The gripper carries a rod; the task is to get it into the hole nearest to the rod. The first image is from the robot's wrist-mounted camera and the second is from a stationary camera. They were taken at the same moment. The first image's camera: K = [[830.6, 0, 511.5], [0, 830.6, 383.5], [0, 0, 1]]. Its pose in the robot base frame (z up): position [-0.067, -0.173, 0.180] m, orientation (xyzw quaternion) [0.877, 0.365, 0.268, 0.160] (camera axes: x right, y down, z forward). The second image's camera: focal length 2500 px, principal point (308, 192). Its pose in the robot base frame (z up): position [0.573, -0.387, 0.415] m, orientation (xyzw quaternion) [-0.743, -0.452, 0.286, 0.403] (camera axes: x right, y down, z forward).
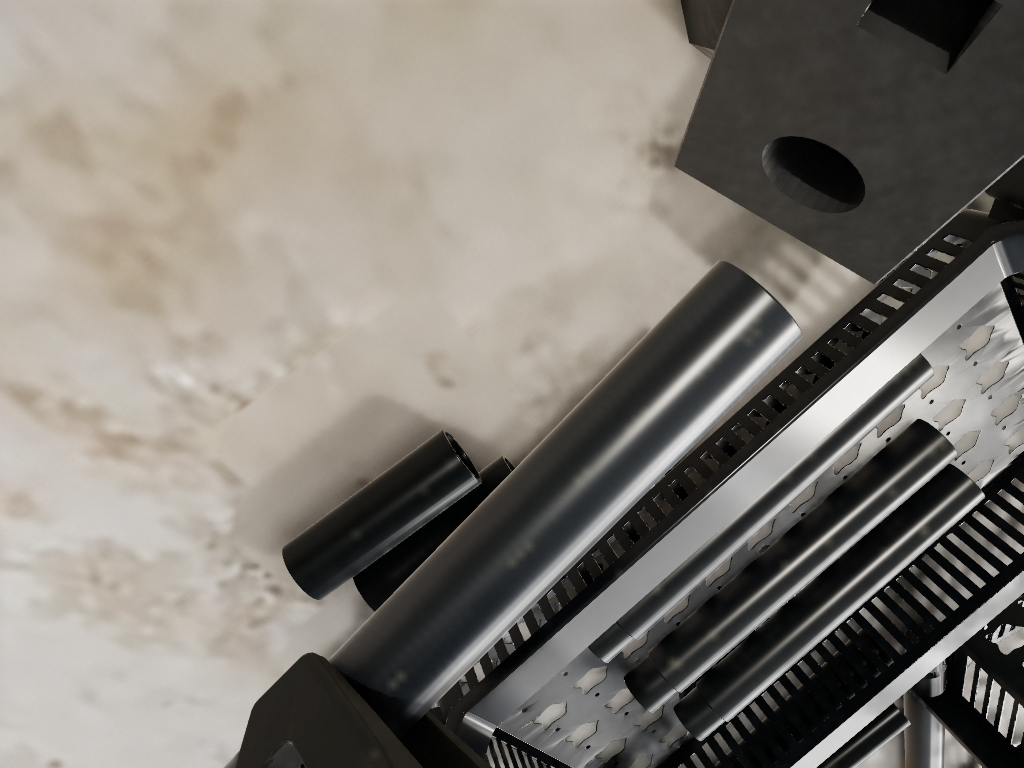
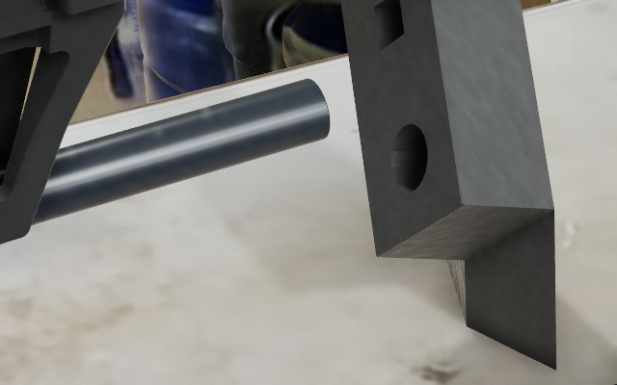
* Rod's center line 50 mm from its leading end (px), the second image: (150, 156)
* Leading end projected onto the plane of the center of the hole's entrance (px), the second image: (409, 115)
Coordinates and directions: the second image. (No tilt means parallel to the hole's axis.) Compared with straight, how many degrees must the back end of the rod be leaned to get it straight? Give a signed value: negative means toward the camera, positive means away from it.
-5°
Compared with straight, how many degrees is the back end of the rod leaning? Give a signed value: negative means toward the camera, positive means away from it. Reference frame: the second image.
+5°
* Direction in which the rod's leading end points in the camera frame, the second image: [0.88, -0.27, 0.39]
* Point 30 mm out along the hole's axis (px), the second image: (316, 152)
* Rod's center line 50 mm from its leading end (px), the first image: (535, 525)
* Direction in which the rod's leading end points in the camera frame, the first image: [0.69, -0.72, -0.10]
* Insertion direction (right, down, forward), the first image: [0.56, -0.80, 0.20]
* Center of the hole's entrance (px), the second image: (409, 158)
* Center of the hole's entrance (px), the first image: (812, 176)
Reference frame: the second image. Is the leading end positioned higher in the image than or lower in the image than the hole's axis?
Higher
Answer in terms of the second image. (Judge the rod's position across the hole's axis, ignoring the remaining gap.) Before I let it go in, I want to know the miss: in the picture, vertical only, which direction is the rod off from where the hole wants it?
Up
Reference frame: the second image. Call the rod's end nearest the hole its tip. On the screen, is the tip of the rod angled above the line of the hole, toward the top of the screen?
Yes
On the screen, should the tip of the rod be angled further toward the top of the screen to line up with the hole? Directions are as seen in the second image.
No
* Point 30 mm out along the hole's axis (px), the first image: (724, 310)
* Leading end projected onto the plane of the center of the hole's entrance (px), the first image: (854, 151)
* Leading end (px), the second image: (315, 108)
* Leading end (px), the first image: (760, 298)
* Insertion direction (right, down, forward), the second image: [0.87, 0.04, 0.49]
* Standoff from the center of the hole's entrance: 30 mm
